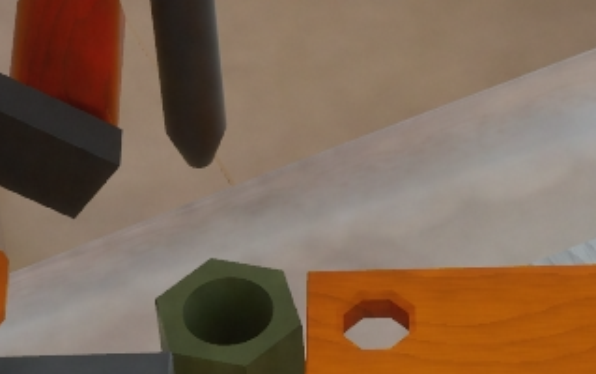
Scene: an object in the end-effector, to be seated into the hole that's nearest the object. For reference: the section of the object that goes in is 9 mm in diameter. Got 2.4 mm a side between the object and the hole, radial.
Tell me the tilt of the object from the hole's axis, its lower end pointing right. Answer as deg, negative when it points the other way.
0
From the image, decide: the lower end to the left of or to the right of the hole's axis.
left
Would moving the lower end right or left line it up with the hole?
right
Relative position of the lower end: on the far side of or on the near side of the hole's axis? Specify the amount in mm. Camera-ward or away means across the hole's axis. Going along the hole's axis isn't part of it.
far side, 4.3 mm
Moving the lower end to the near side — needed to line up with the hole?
yes
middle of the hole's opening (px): (228, 311)
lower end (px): (199, 159)
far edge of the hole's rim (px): (224, 277)
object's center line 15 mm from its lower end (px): (191, 85)
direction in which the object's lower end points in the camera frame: [0.07, 0.69, 0.72]
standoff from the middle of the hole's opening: 28.6 mm
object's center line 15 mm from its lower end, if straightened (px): (191, 85)
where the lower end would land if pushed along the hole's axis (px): (214, 291)
